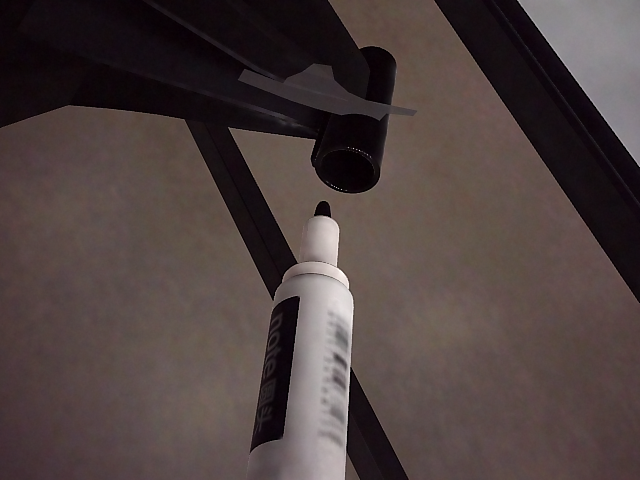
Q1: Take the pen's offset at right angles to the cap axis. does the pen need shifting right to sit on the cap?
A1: yes

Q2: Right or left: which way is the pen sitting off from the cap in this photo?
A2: left

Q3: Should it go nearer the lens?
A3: Yes

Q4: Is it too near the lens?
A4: No

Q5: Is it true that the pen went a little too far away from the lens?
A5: Yes

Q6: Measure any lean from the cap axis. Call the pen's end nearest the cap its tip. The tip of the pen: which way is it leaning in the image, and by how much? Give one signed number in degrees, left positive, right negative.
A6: 6.2°

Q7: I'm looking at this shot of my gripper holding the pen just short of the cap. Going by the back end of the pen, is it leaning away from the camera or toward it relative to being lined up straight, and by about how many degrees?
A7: Toward the camera, 6.5°

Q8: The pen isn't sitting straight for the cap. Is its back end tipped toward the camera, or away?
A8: Toward

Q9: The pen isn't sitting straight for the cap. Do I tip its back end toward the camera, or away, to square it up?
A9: Away
